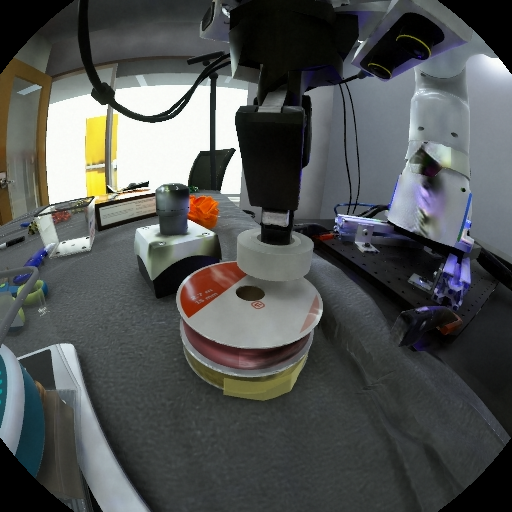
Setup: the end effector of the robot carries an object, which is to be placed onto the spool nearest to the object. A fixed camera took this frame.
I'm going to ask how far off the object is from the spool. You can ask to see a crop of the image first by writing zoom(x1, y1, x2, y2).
zoom(110, 140, 390, 420)
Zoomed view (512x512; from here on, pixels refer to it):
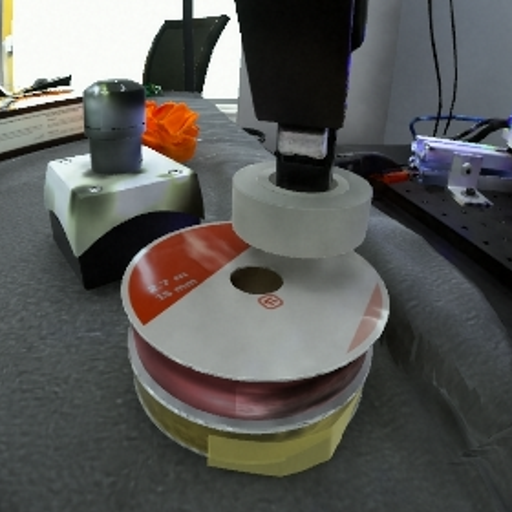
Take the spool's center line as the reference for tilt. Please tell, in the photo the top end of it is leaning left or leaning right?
left
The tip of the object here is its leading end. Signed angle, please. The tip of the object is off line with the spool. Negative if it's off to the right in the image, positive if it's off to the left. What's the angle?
-2°
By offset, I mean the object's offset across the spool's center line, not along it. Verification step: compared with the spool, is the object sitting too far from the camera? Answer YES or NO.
YES
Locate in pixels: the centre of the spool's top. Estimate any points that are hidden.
(256, 278)
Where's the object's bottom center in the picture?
(299, 224)
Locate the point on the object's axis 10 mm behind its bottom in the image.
(301, 201)
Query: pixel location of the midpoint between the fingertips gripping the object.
(306, 191)
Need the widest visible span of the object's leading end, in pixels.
134
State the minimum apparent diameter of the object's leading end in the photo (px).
59
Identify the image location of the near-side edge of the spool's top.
(238, 378)
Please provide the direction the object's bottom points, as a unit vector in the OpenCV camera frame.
[-0.05, 0.91, 0.41]
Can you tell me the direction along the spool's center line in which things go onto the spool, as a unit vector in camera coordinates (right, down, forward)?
[-0.08, 0.91, 0.41]
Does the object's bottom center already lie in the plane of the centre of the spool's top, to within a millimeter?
No
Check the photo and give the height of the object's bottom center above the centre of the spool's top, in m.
0.0127
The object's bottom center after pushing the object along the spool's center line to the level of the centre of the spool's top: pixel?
(295, 251)
